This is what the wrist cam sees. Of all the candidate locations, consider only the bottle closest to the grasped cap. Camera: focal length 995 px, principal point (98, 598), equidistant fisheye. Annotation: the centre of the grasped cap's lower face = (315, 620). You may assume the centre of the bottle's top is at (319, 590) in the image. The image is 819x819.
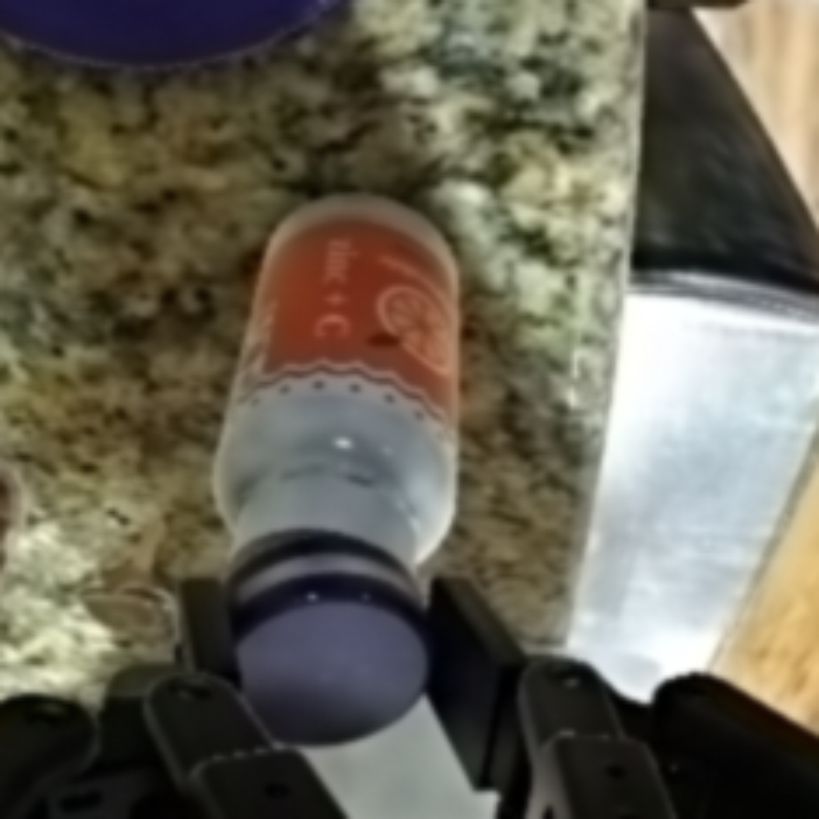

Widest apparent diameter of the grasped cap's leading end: 216 px
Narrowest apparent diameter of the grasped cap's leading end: 157 px
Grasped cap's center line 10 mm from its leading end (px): (322, 659)
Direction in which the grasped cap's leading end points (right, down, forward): [0.04, -0.67, 0.74]
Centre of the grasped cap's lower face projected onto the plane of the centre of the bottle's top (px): (321, 583)
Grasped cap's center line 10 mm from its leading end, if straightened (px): (308, 666)
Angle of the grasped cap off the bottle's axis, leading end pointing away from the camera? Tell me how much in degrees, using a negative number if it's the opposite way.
13
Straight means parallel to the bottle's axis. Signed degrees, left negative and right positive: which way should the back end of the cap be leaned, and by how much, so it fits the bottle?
-13°
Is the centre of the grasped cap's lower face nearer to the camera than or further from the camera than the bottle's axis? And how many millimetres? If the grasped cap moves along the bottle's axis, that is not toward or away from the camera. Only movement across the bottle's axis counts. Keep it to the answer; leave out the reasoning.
2.3 mm nearer
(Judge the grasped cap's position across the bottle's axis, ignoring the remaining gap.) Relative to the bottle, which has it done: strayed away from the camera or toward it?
toward
